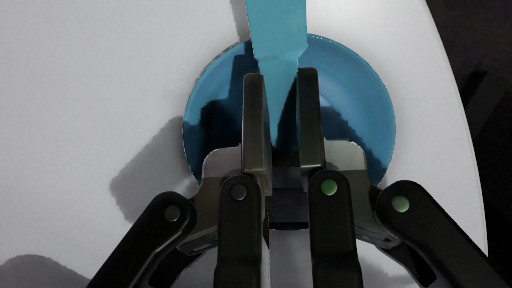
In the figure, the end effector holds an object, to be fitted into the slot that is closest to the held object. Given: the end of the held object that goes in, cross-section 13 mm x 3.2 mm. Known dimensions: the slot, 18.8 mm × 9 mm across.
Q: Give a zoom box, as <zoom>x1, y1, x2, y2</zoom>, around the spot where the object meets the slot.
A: <zoom>220, 40, 380, 200</zoom>
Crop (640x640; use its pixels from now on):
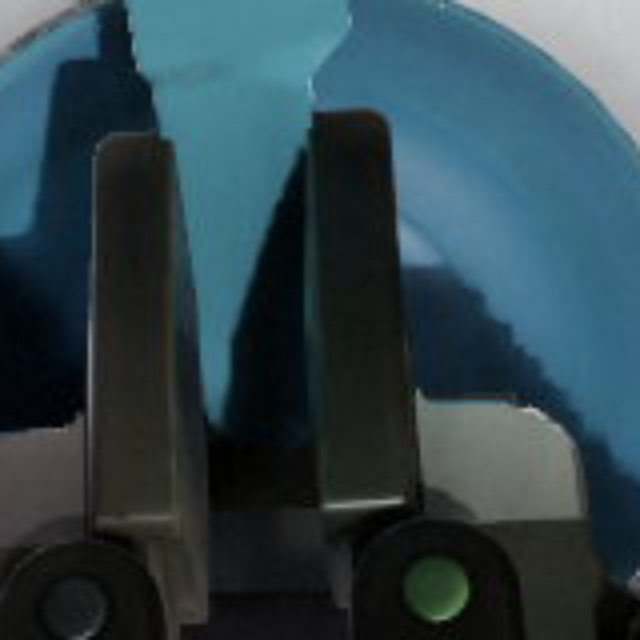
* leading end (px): (274, 438)
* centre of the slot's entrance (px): (274, 473)
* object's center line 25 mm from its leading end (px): (256, 294)
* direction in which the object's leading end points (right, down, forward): [0.13, 0.55, 0.82]
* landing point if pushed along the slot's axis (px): (275, 449)
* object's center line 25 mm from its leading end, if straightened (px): (253, 280)
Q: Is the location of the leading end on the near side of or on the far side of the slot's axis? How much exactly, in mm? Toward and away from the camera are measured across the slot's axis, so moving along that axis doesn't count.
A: 3.2 mm to the far side
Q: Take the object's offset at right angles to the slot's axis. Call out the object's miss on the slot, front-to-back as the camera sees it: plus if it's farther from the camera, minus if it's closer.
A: +3.2 mm
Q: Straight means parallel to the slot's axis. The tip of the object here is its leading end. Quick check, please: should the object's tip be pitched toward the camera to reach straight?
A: Yes
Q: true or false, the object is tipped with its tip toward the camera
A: false
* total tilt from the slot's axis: 4°
